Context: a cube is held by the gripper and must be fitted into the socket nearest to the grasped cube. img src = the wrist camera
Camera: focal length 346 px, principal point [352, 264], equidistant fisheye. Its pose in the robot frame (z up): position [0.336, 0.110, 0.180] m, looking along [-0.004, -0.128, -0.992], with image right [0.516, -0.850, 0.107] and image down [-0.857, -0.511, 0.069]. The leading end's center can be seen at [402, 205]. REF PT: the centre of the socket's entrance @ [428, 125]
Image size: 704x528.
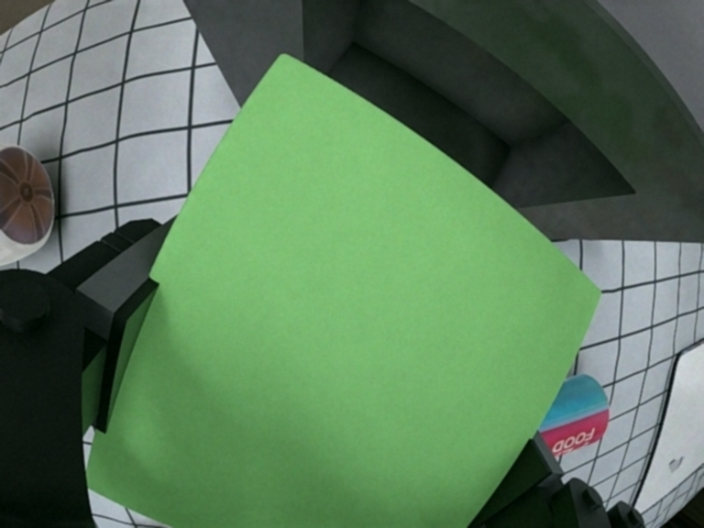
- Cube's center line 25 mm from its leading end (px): [351, 299]
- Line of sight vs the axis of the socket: 64 deg
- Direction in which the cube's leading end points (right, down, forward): [0.47, -0.88, 0.05]
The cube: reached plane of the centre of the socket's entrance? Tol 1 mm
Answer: No
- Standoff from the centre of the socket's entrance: 21.5 mm
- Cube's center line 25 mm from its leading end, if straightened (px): [347, 296]
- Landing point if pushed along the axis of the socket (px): [443, 134]
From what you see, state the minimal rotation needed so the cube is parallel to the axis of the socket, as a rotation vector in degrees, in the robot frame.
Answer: [0, -3, -2]
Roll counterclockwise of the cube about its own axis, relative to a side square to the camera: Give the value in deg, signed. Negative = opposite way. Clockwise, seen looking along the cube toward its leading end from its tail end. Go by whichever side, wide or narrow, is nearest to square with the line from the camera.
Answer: -18
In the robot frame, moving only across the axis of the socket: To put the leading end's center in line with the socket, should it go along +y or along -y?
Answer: +y
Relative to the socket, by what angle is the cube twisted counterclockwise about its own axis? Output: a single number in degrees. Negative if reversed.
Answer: -8
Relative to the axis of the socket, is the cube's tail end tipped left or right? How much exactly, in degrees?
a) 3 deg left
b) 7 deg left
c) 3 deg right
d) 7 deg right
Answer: c
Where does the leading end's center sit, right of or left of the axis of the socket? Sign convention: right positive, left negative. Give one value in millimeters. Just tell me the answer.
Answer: 4.6
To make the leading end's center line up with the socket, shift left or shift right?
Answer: Left
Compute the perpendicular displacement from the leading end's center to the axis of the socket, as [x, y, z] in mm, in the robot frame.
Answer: [0.0, 4.5, -0.7]
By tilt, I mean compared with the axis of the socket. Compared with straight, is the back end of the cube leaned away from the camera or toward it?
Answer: Toward the camera
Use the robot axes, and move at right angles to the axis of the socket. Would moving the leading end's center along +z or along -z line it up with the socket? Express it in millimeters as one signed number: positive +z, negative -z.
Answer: -0.7
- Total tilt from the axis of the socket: 4 deg
